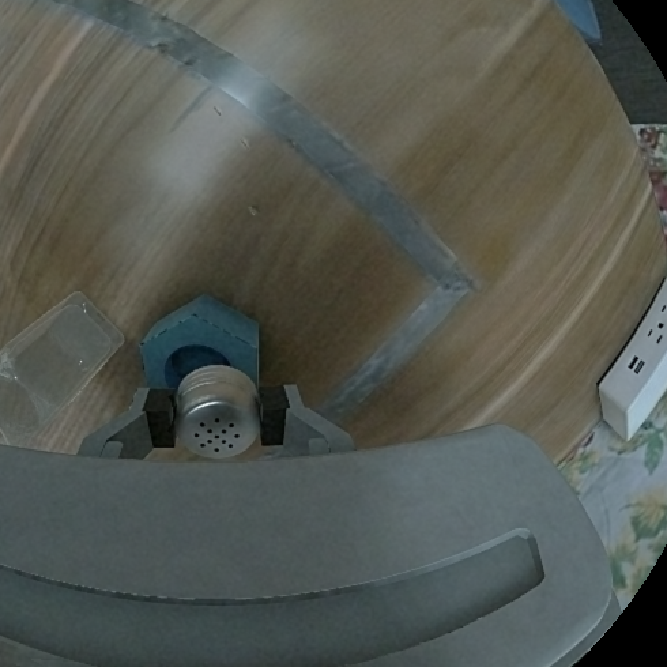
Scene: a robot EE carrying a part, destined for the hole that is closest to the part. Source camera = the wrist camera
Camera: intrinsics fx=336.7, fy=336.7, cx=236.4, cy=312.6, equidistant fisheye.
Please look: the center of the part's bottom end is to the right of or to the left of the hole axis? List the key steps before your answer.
Leading end at [217, 399], hole at [198, 376]
Gap along the axis ≈ 21.6 mm
Pushed straight in, it lands at [223, 372]
Its miss has a component of 22.5 px right
Scale that way ≈ 2.16 px/mm
Offset = 22.5 / 2.16 = 10.4 mm
Final answer: right
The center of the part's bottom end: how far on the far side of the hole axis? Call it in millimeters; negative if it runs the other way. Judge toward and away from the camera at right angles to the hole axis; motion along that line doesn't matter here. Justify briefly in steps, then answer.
Leading end at [217, 399], hole at [198, 376]
Gap along the axis ≈ 21.6 mm
Pushed straight in, it lands at [223, 372]
Its miss has a component of 11.1 px to the near side
Scale that way ≈ 1.8 px/mm
Offset = 11.1 / 1.8 = 6.2 mm
Final answer: -6.2
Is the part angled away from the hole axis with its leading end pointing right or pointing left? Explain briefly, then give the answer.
Leading end at [217, 399]
20 mm back along its center line: [216, 432]
If it were straight, that would be at [210, 432]
The difference has a component of 6.4 px right
At about 2.82 px/mm, that's 6.4 / 2.82 = 2.3 mm
Its back end leans asin(2.3 / 20) = 7° that way, so its leading end points left
Final answer: left
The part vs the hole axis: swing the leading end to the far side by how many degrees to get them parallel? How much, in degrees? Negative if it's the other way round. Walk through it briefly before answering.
Leading end at [217, 399]
20 mm back along its center line: [216, 432]
If it were straight, that would be at [210, 432]
The difference has a component of 1.6 px to the near side
At about 2.04 px/mm, that's 1.6 / 2.04 = 0.8 mm
Its back end leans asin(0.8 / 20) = 2° that way, so its leading end points to the far side
Final answer: -2
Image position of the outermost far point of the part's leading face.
[208, 429]
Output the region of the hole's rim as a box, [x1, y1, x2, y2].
[164, 344, 234, 405]
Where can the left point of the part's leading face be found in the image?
[177, 391]
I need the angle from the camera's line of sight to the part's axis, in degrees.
36
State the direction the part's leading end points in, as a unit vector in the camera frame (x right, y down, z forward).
[-0.04, -0.36, 0.93]
